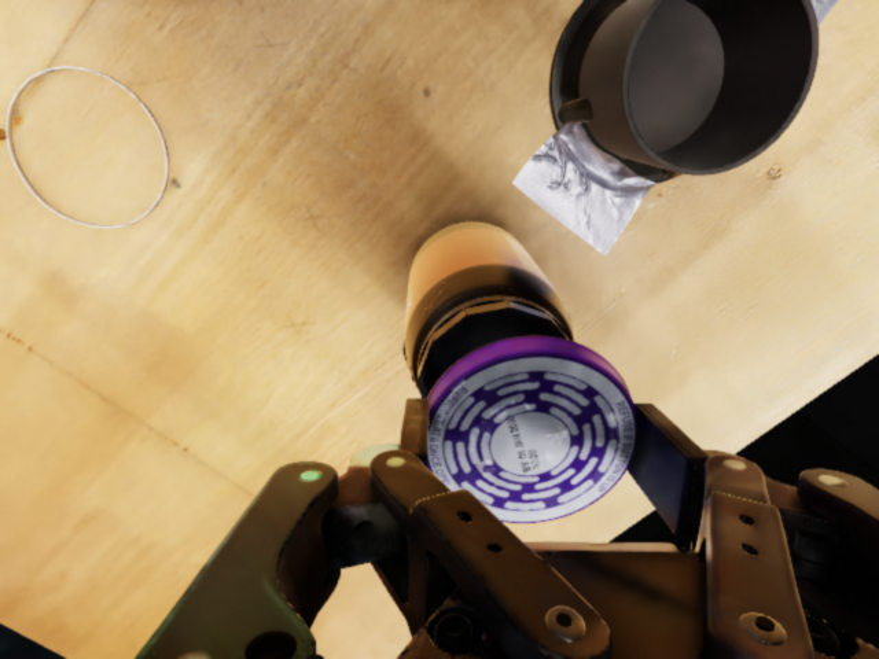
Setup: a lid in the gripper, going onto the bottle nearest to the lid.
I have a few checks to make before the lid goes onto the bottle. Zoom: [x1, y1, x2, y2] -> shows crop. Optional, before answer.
[340, 270, 650, 580]
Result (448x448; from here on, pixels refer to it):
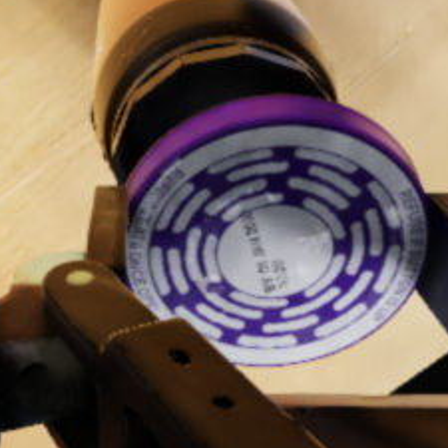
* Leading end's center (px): (268, 228)
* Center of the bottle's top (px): (231, 165)
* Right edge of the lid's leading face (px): (421, 188)
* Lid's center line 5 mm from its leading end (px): (272, 242)
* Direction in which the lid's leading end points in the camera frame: [-0.01, -0.45, 0.89]
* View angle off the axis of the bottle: 30°
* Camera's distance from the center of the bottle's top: 19.2 cm
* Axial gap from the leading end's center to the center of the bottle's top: 26.4 mm
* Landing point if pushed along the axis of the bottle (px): (248, 170)
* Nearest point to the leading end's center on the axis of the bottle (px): (249, 223)
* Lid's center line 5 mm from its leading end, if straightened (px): (273, 241)
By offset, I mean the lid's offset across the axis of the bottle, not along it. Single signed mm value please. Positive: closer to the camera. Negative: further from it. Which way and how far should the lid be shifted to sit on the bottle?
2.6
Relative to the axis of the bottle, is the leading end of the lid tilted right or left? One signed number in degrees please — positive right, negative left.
3
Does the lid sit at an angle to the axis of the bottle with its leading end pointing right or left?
Right
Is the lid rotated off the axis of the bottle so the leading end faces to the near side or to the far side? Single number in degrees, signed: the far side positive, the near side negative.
-4
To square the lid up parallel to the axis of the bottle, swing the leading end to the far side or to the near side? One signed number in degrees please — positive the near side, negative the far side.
-4
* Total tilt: 5°
